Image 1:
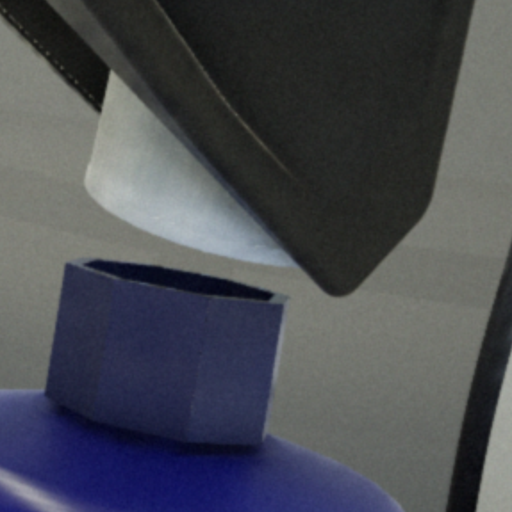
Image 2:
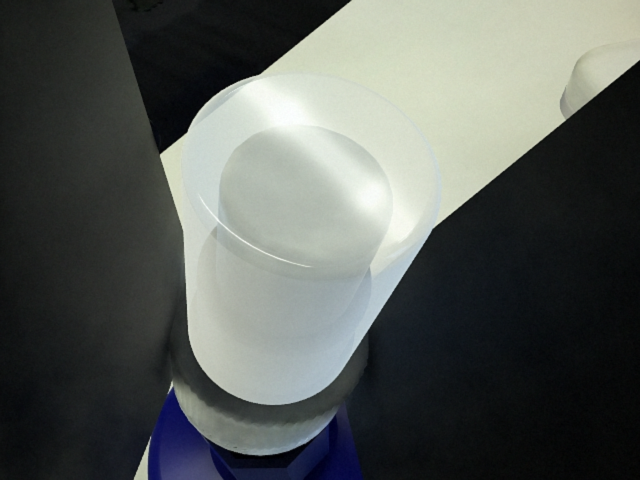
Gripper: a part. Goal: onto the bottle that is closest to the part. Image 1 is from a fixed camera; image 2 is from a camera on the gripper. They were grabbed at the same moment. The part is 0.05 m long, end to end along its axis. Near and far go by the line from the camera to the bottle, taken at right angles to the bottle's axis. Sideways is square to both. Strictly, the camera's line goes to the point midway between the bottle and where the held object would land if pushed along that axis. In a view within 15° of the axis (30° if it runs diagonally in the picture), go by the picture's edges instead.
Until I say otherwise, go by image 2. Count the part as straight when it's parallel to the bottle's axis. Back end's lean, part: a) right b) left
a

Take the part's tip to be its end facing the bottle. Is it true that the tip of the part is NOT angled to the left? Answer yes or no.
no

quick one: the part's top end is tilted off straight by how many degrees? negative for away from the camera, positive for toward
+10°

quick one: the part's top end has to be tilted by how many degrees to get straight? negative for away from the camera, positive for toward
-10°

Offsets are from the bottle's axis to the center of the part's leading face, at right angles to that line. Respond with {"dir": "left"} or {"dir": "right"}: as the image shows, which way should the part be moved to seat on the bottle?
{"dir": "left"}

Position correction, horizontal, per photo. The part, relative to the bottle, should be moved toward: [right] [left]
Left

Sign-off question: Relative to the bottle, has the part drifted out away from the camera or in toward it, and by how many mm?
Out away from the camera, 3.2 mm

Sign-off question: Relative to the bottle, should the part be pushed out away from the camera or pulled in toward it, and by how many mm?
In toward the camera, 3.2 mm

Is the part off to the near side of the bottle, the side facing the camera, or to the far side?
far
